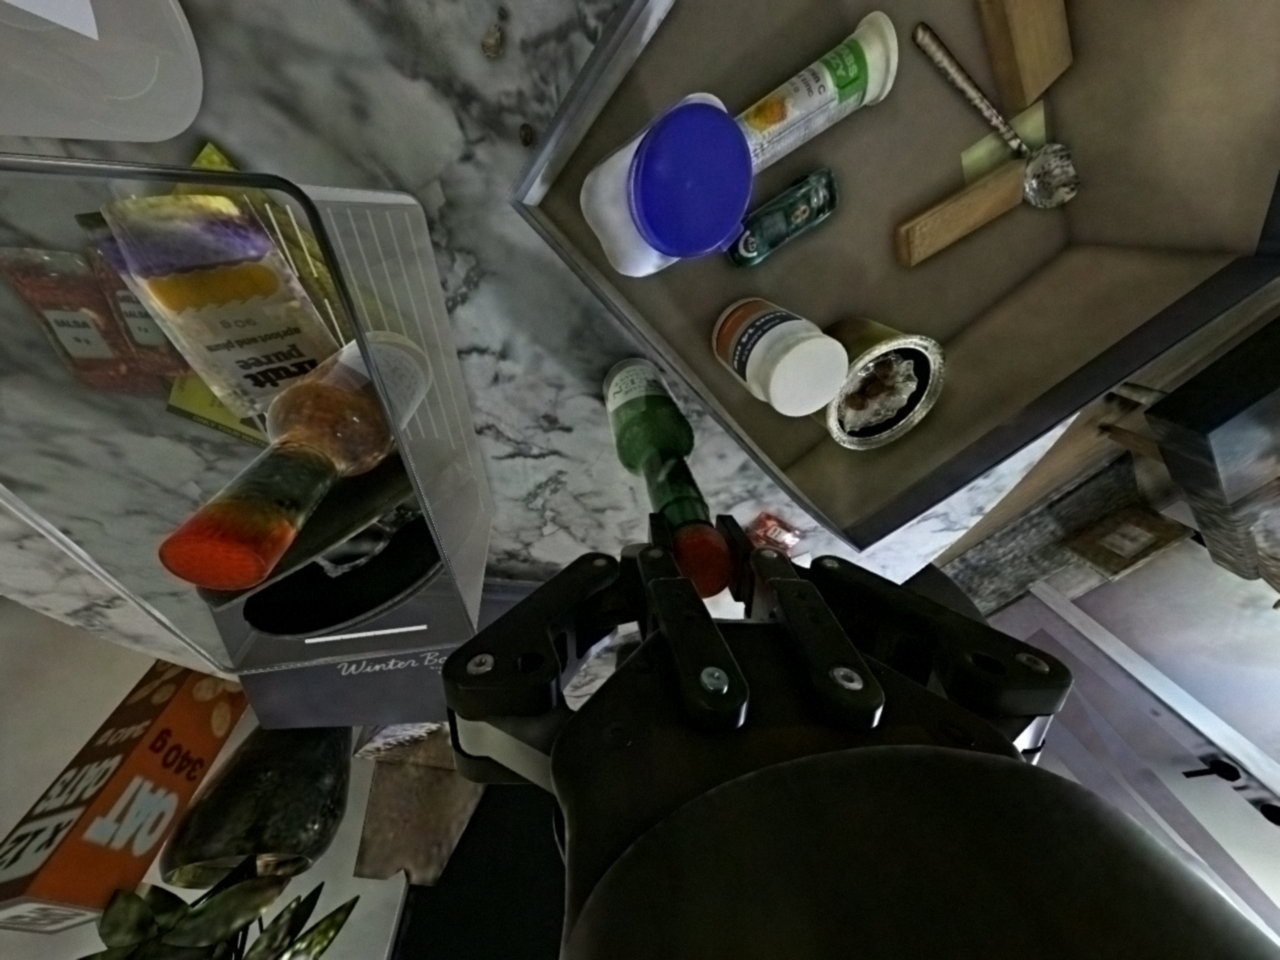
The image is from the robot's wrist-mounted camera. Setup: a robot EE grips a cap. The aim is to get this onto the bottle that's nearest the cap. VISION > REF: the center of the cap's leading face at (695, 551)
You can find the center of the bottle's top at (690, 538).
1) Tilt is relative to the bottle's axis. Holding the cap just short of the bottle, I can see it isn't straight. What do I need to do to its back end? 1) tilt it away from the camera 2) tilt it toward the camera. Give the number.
1
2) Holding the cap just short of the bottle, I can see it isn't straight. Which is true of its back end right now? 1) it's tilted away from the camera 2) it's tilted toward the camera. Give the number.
2
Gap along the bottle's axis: 8 mm
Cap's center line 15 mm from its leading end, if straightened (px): (706, 580)
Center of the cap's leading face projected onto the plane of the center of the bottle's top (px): (690, 538)
